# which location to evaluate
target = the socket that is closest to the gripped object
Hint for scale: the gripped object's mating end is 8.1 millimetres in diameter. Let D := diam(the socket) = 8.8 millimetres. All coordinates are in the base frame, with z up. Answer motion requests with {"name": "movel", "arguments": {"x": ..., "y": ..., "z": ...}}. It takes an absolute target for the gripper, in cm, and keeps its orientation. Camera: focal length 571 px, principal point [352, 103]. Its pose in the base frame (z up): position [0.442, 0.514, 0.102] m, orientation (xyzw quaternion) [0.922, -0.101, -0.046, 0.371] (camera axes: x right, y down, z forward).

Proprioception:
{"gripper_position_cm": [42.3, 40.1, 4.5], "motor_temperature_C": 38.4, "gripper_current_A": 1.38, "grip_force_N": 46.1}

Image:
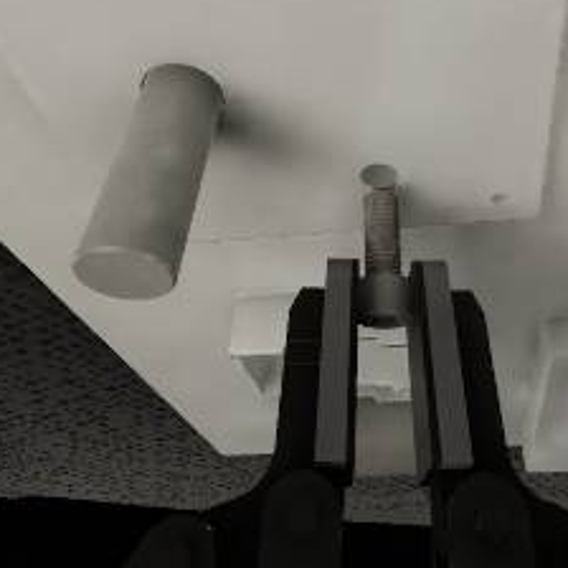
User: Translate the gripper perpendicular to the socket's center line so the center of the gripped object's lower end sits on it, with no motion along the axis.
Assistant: {"name": "movel", "arguments": {"x": 42.3, "y": 40.3, "z": 4.5}}
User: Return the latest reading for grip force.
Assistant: 46.1 N
